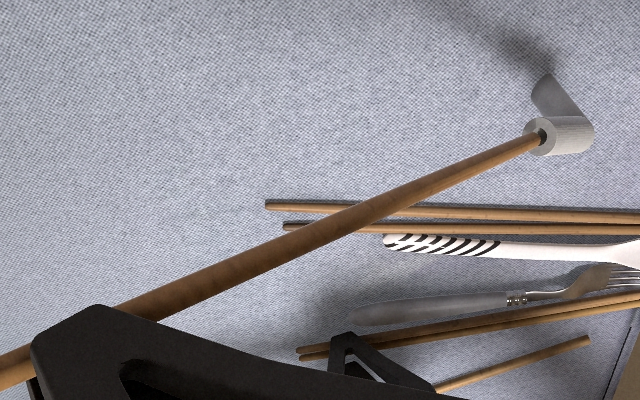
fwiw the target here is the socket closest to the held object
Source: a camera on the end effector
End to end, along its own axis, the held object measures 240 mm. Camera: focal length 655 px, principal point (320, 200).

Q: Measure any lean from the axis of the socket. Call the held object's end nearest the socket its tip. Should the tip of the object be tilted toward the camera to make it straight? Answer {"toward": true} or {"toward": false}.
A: {"toward": true}
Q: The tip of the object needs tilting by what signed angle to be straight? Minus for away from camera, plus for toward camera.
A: +9°
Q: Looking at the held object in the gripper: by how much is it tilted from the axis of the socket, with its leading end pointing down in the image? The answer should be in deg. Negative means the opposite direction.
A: -8
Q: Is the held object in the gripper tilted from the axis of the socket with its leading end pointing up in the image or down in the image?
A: Up
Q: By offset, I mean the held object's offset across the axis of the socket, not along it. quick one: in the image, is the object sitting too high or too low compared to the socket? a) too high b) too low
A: b
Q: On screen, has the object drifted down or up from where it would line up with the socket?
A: Down
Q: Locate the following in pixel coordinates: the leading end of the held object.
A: (533, 139)
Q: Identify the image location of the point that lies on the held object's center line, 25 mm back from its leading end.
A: (507, 151)
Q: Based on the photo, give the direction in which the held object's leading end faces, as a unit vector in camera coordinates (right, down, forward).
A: [0.64, -0.24, 0.73]
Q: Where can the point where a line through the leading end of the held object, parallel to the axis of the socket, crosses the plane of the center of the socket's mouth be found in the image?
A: (538, 139)
